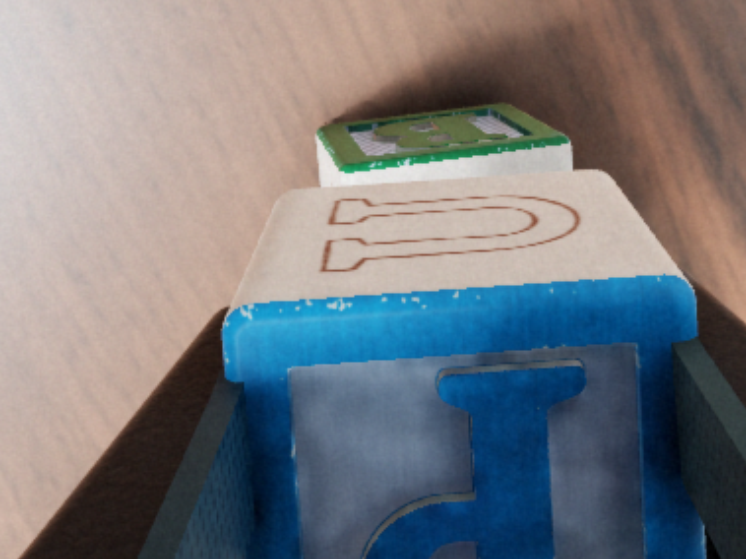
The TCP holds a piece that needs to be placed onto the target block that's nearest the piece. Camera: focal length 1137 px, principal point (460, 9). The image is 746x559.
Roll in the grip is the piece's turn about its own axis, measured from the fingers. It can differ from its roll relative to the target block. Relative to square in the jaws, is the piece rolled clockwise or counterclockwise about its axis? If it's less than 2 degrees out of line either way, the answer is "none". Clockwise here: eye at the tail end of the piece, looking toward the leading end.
none
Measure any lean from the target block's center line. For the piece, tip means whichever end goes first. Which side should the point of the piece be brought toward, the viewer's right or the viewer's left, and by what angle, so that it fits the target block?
The viewer's left, 10.8°
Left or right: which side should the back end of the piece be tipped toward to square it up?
Right
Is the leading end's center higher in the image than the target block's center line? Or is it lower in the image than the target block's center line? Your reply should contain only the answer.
higher
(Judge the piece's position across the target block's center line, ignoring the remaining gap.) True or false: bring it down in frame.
True
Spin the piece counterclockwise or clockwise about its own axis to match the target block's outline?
counterclockwise
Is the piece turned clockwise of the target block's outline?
Yes.
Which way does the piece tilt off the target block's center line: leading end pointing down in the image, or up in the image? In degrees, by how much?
up, 1.2 degrees
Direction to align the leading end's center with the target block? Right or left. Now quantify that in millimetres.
right, 11.4 mm
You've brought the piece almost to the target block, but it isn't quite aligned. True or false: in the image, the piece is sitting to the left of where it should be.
True
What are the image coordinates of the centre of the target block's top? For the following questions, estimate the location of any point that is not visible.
(469, 268)
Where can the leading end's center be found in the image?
(453, 340)
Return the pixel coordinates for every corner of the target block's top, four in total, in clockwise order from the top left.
(341, 166), (572, 135), (590, 364), (364, 405)
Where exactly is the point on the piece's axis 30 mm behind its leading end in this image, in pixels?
(472, 518)
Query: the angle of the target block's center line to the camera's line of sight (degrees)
21.9 degrees
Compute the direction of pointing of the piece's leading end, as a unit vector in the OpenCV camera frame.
[-0.05, -0.10, 0.99]
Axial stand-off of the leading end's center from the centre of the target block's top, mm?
39.7 mm
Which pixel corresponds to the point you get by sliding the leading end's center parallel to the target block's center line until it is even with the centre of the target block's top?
(381, 227)
